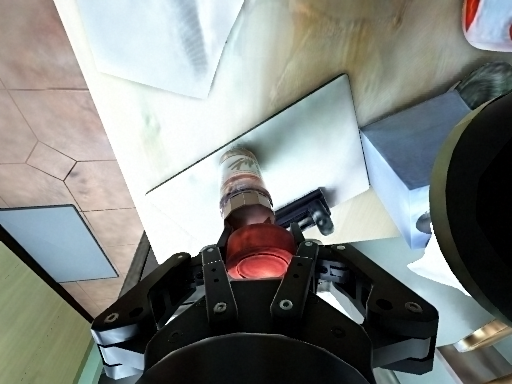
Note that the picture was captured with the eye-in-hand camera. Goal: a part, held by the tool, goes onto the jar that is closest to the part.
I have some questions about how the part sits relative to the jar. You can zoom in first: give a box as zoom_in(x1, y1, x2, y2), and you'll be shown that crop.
zoom_in(200, 160, 340, 300)
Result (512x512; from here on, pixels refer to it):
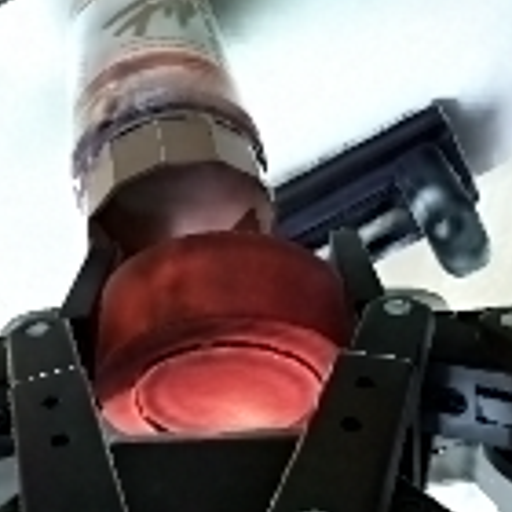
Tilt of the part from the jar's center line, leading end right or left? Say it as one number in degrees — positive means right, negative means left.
+9.8
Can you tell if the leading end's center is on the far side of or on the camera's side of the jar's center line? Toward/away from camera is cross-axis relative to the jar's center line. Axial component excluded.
far side
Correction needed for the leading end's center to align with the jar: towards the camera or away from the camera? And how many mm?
towards, 2.8 mm
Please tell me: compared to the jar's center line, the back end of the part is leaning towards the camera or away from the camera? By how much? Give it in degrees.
away, 1.9 deg
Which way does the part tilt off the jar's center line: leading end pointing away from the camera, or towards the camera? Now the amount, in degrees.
towards, 1.9 deg
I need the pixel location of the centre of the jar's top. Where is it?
[183, 235]
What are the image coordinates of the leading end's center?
[224, 313]
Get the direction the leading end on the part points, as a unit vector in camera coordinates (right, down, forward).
[-0.01, -0.63, 0.78]
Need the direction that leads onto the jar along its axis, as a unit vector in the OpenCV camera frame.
[-0.17, -0.57, 0.80]
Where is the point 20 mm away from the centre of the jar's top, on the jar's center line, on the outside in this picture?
[196, 298]
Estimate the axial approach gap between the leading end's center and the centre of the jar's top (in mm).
23.6 mm
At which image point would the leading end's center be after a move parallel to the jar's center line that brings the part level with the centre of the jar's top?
[205, 238]
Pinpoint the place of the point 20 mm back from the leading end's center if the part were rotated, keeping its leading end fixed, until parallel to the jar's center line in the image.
[243, 392]
